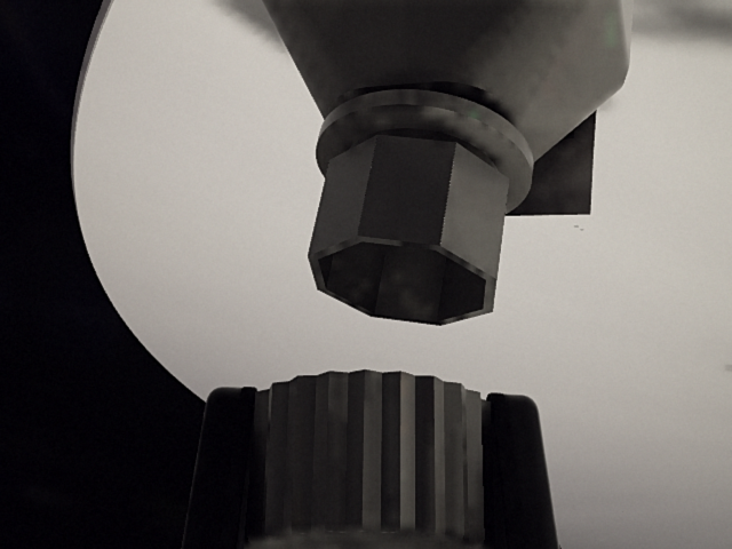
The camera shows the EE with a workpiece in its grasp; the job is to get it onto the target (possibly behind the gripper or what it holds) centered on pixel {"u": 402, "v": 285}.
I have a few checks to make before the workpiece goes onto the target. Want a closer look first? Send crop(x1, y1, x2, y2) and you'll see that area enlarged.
crop(160, 109, 600, 549)
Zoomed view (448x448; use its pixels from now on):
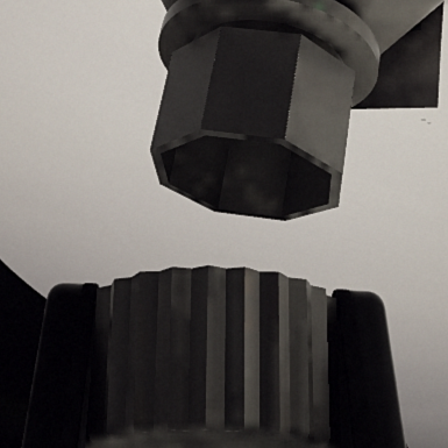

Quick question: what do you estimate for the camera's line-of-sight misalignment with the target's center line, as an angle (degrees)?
65

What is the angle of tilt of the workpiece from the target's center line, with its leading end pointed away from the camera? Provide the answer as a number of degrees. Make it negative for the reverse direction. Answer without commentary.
+1

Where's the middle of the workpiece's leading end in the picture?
(213, 308)

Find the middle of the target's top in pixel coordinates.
(246, 179)

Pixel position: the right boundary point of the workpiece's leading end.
(336, 312)

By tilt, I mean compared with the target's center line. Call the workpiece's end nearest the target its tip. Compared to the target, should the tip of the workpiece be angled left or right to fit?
Right.

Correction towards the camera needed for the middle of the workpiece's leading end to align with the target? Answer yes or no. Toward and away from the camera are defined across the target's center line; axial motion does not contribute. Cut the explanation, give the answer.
Yes

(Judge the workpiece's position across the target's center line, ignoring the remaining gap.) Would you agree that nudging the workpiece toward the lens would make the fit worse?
No

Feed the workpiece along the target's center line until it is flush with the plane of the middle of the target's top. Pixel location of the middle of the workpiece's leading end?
(234, 192)

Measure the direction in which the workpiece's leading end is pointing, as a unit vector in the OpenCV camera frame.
[0.02, -0.89, 0.45]

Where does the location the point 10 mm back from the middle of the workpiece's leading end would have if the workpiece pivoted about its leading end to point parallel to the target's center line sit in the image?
(200, 382)
